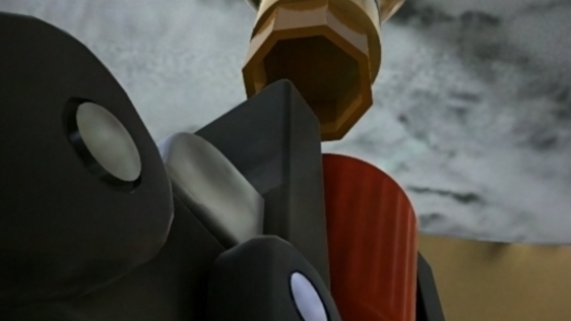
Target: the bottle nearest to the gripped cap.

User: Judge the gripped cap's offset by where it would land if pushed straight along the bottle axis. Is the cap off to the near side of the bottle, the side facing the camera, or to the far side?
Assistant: far

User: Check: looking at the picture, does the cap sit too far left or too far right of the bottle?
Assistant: Too far right

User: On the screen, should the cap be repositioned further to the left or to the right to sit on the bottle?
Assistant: It should be repositioned further to the left.

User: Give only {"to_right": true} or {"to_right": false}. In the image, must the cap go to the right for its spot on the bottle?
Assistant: {"to_right": false}

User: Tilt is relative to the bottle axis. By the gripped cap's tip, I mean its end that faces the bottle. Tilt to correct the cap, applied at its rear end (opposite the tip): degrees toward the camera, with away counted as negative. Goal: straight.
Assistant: 3°
